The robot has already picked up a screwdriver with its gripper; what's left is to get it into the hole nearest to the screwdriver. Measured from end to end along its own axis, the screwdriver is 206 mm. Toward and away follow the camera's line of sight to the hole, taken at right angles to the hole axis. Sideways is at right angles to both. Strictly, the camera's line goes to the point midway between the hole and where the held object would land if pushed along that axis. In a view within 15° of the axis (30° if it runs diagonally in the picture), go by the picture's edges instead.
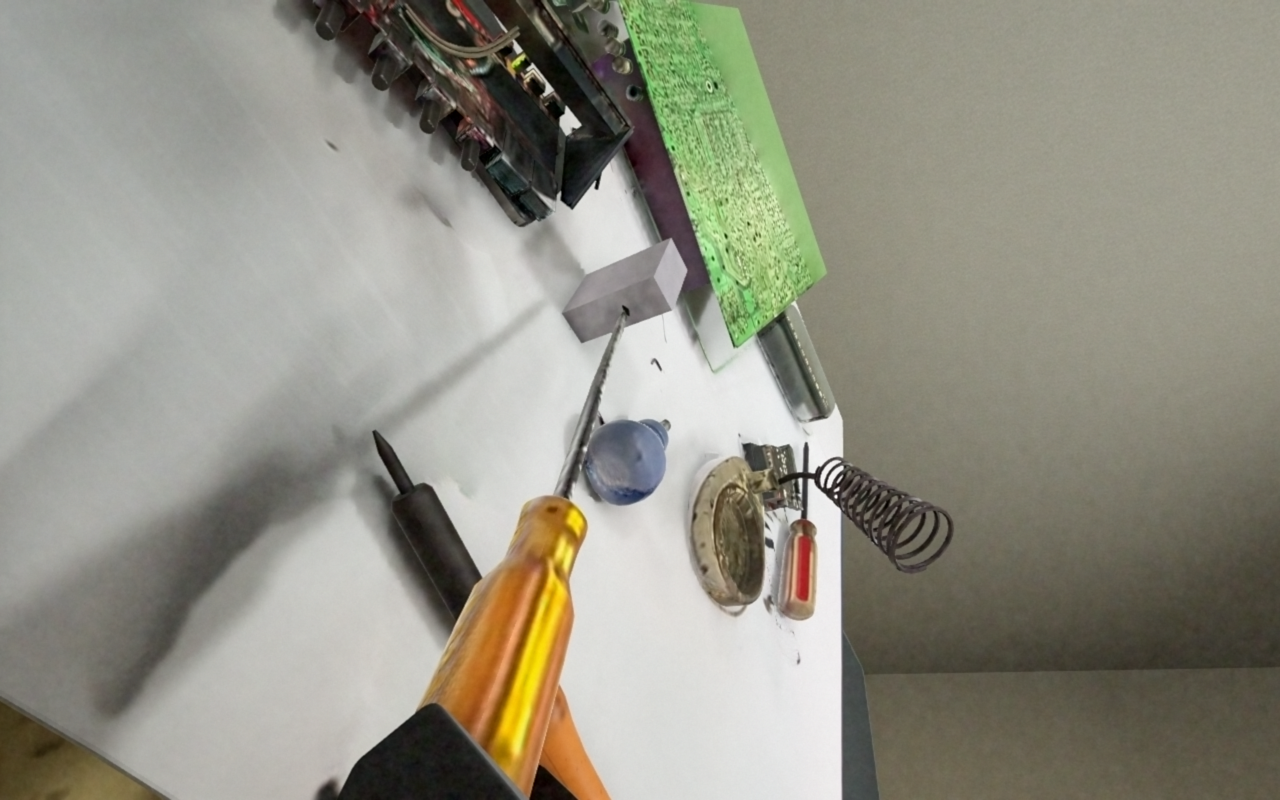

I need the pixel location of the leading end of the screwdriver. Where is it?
(625, 313)

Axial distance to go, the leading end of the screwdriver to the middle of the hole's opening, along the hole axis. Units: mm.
2 mm

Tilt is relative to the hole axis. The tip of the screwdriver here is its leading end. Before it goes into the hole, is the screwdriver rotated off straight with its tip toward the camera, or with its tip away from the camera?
It's rotated with its tip away from the camera.

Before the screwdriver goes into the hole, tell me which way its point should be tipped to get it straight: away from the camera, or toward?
Toward

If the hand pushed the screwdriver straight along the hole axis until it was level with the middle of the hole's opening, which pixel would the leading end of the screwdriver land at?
(626, 311)

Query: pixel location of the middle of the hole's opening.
(626, 310)

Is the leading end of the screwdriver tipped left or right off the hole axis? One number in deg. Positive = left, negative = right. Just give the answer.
2

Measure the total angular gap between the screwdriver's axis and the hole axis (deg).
9°
